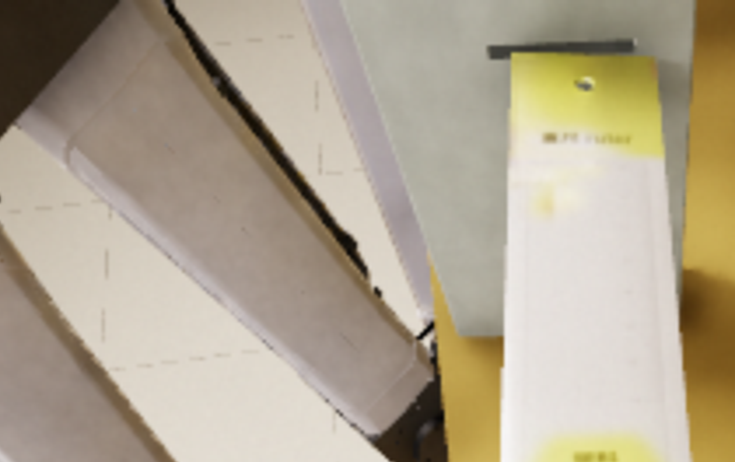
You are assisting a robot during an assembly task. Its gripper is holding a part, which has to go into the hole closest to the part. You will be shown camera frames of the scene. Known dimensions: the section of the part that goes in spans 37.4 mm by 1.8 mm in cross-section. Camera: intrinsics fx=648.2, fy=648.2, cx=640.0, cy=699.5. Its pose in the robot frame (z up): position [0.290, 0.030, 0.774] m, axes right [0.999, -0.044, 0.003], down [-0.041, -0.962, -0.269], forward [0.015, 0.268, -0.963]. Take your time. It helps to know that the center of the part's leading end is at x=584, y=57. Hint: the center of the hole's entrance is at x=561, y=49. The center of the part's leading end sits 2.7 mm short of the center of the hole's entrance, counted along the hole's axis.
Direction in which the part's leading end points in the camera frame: [-0.05, -0.94, 0.33]
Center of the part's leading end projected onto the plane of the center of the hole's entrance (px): x=583, y=49
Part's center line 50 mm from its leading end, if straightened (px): x=588, y=202
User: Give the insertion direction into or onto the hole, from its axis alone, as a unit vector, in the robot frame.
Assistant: [0.00, 1.00, 0.00]
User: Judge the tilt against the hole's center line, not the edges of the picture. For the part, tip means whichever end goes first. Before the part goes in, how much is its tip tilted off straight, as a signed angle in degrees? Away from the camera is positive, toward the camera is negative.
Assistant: +3.7°
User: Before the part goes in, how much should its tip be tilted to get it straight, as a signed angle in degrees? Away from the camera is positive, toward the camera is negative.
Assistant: -3.7°
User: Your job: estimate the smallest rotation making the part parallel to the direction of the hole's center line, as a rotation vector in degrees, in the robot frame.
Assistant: [4, 0, 0]
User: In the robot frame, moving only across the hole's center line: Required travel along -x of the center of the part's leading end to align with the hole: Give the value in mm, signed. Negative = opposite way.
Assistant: 6
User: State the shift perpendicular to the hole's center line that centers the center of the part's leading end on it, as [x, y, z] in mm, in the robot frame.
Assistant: [-5.9, 0.0, 0.3]
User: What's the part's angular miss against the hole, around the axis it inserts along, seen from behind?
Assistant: 3.4 degrees clockwise
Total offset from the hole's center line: 6 mm
